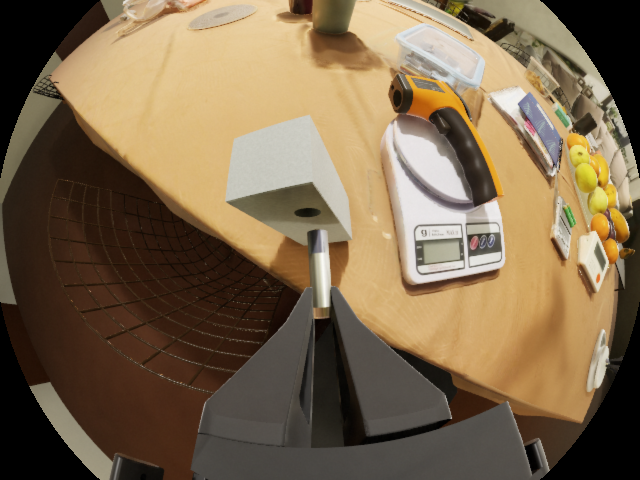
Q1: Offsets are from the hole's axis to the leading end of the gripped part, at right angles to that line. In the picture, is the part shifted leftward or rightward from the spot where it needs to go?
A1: It's shifted rightward.

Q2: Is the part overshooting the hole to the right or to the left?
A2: right
